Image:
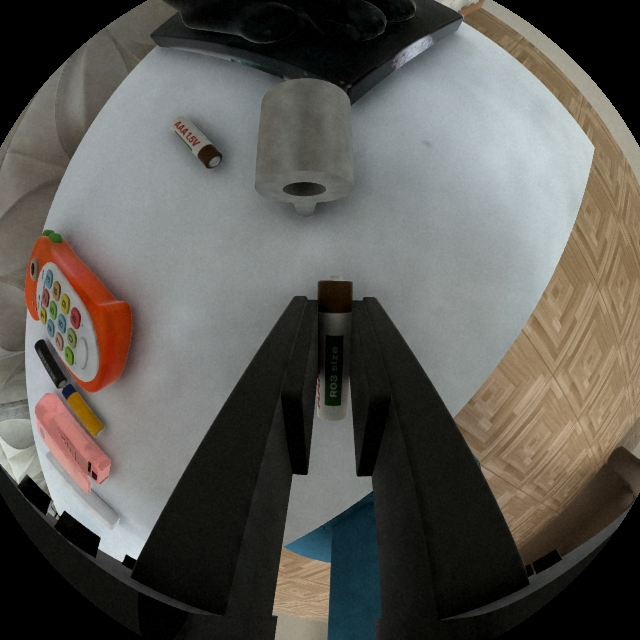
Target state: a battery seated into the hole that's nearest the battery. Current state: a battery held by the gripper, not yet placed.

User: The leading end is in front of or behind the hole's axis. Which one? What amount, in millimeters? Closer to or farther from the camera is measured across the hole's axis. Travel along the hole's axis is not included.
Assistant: 3.5 mm in front

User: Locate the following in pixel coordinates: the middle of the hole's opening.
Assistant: (304, 189)

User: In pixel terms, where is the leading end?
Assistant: (335, 275)

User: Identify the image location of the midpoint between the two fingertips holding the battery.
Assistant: (334, 334)

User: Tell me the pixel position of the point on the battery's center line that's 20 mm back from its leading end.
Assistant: (334, 343)

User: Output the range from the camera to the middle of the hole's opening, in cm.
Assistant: 8.0 cm

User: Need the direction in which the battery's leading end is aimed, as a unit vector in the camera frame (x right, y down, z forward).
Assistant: [0.01, -0.98, -0.19]

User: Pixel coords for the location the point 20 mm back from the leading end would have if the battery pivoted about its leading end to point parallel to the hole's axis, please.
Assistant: (334, 344)

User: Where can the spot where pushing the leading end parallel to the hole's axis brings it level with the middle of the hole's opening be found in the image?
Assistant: (334, 185)
